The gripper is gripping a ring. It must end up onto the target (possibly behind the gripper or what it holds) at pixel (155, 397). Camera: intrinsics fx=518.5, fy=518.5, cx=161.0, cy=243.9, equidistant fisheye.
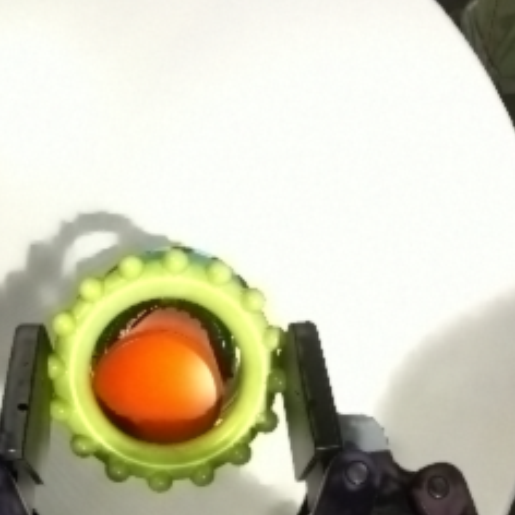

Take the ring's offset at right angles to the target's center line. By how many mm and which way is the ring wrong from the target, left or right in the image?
3.0 mm right

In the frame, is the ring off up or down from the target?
up

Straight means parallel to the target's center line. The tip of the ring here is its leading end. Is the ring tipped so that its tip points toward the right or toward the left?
Its tip points toward the left.
